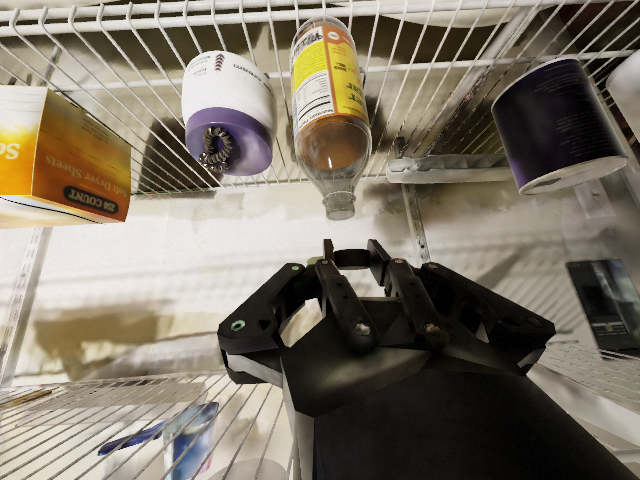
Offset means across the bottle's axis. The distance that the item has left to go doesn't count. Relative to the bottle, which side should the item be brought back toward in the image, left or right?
Left
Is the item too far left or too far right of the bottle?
right
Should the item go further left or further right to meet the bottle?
left
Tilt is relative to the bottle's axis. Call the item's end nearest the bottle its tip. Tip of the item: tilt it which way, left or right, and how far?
3° to the left
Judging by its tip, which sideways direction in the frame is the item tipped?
Right
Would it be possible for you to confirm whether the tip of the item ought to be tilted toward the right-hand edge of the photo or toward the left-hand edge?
It ought to be tilted toward the left-hand edge.
